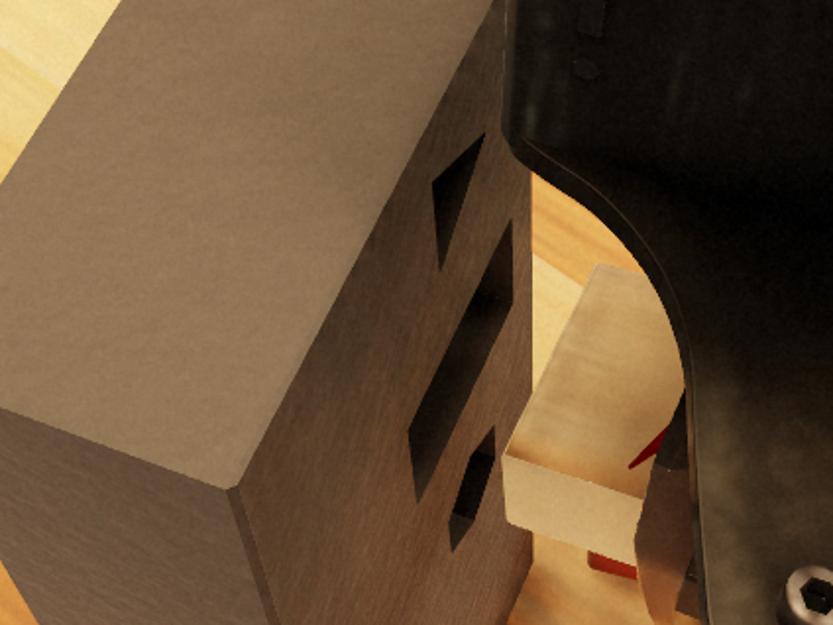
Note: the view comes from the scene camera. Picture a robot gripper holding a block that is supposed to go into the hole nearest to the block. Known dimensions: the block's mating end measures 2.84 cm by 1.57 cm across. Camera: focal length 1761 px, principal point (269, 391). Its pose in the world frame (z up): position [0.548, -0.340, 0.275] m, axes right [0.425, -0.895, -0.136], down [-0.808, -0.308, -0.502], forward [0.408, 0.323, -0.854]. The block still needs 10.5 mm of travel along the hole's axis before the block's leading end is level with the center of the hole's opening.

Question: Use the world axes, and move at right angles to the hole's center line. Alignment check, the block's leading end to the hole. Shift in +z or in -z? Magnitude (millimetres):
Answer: 0.0 mm
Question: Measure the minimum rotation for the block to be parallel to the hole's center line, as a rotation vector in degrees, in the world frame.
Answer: [4, 0, 1]
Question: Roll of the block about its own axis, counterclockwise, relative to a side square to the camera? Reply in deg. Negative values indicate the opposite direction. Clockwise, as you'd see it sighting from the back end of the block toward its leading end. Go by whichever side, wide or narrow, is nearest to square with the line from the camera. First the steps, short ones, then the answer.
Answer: Across its leading end, its midline runs from (500, 488) to (593, 298)
Square to the camera, that would run from (511, 506) to (585, 274)
So it's rolled about 31° clockwise
Answer: -31
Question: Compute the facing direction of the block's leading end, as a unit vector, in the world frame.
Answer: [0.02, 1.00, -0.06]
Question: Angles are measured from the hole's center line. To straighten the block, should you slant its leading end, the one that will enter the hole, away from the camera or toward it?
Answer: toward
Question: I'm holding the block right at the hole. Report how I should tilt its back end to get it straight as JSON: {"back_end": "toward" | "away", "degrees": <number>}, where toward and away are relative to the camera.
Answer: {"back_end": "away", "degrees": 4}
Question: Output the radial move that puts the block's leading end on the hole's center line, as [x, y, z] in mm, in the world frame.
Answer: [0.2, 0.0, 0.0]
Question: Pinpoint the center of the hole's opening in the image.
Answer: (464, 362)
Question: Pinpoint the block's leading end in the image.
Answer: (548, 390)
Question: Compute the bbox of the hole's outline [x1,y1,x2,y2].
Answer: [407, 215, 513, 507]
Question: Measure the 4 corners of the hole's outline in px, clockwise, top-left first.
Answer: (511, 215), (513, 302), (417, 507), (407, 430)
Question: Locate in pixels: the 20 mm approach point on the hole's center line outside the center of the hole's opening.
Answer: (627, 415)
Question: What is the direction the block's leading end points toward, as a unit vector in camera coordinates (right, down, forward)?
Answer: [-0.88, -0.29, 0.38]
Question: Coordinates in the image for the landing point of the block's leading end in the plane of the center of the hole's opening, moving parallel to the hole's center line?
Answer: (463, 363)
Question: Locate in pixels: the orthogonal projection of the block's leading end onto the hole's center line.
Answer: (549, 389)
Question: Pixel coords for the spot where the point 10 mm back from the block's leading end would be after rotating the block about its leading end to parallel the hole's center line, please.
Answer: (632, 417)
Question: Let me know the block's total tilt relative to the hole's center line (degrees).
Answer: 4°
